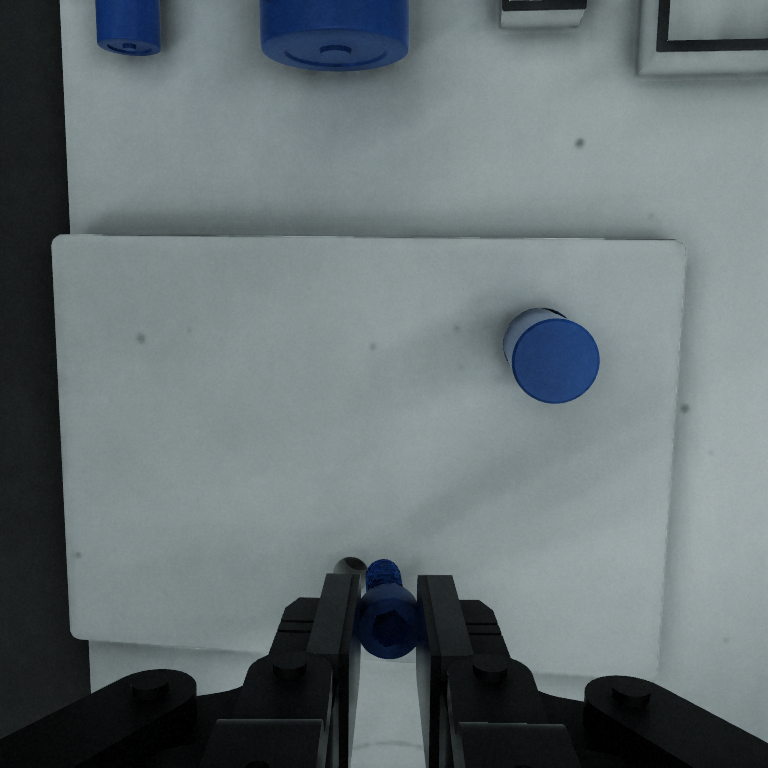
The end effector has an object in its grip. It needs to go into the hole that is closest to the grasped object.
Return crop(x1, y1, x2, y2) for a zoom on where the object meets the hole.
crop(320, 500, 510, 690)
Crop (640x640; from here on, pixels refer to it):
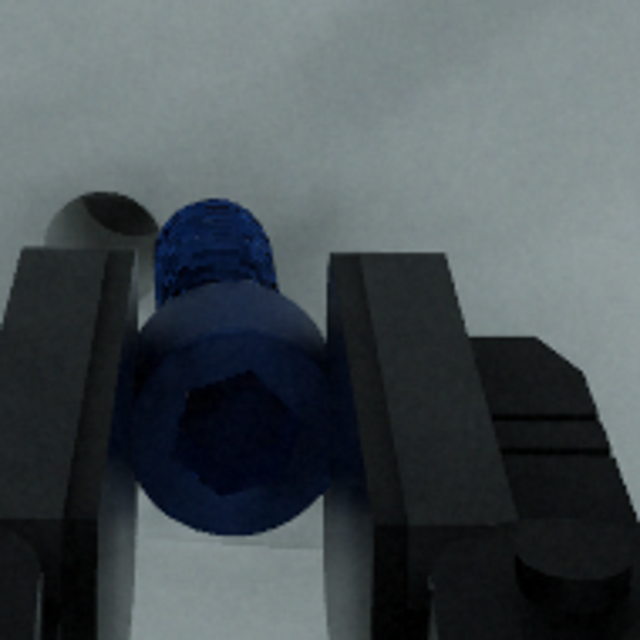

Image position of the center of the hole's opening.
(104, 251)

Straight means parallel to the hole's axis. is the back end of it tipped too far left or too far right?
right

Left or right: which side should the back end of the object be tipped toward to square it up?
Left

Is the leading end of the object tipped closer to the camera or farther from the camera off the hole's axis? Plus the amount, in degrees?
4° farther

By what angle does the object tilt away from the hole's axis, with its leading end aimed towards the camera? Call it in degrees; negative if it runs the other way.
-4

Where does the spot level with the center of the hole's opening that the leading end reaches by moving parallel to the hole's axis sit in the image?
(233, 187)

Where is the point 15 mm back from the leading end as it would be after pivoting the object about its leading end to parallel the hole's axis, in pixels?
(184, 348)

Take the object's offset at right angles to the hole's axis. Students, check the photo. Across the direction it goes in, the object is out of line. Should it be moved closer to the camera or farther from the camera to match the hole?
Farther

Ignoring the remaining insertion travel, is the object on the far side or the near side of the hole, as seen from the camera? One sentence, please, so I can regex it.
It is on the near side.

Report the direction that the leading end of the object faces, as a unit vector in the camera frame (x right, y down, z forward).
[-0.05, -0.13, 0.99]

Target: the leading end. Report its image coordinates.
(212, 255)

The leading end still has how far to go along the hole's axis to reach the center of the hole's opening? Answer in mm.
13 mm

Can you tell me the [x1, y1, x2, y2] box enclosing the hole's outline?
[45, 194, 163, 308]
